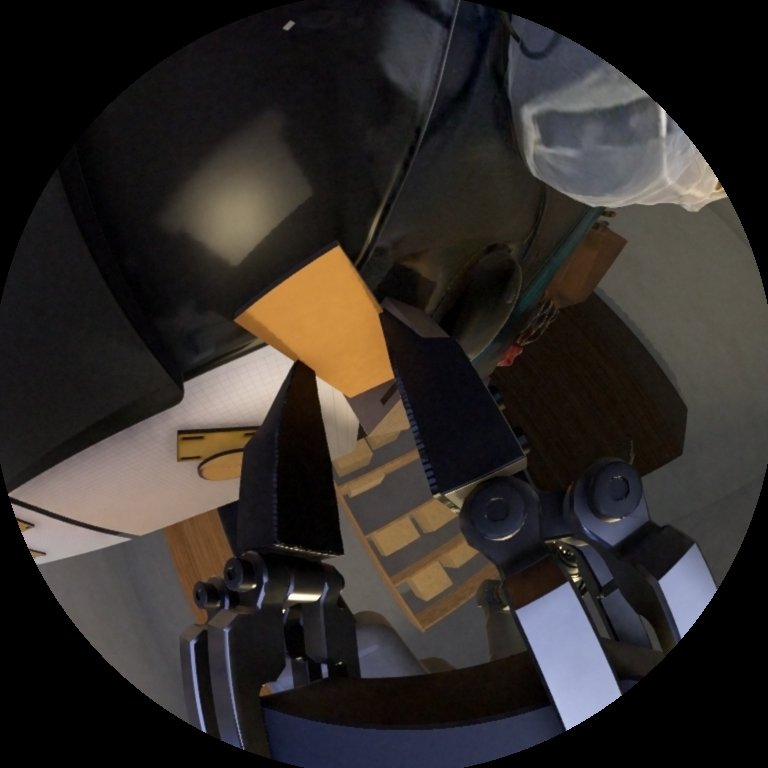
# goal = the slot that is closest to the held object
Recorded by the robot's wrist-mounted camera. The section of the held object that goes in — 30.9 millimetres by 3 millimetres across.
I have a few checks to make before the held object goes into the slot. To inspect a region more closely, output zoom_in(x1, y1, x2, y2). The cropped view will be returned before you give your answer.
zoom_in(150, 120, 530, 500)
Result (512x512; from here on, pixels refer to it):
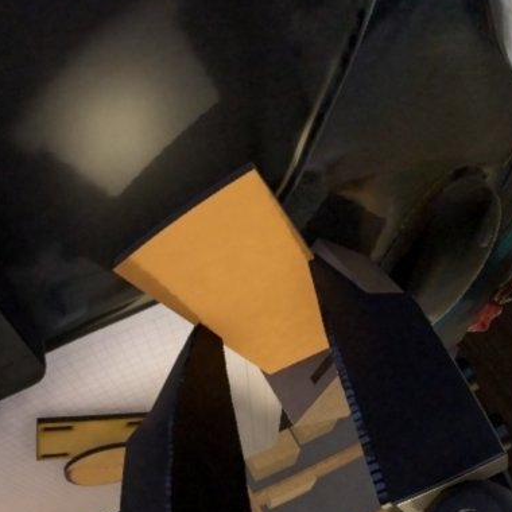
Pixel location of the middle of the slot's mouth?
(336, 351)
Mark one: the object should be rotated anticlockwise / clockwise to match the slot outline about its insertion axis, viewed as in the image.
anticlockwise
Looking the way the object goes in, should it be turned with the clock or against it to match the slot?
Against it
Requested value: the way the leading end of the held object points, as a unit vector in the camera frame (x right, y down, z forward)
[0.38, 0.37, 0.85]
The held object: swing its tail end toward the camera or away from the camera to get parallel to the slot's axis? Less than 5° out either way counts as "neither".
away
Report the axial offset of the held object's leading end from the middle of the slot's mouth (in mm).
19
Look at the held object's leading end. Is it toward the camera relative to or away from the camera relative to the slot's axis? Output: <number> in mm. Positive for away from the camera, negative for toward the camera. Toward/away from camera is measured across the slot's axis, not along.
-6
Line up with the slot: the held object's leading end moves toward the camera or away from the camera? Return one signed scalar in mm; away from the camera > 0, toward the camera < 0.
6
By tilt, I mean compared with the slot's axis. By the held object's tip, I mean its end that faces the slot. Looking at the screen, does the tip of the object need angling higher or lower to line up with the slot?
Higher
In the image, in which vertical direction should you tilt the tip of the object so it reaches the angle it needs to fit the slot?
Up
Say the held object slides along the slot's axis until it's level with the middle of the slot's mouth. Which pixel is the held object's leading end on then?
(350, 351)
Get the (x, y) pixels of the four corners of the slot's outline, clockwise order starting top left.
(360, 315), (366, 322), (314, 385), (309, 377)
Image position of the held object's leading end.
(313, 350)
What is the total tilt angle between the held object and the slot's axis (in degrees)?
27
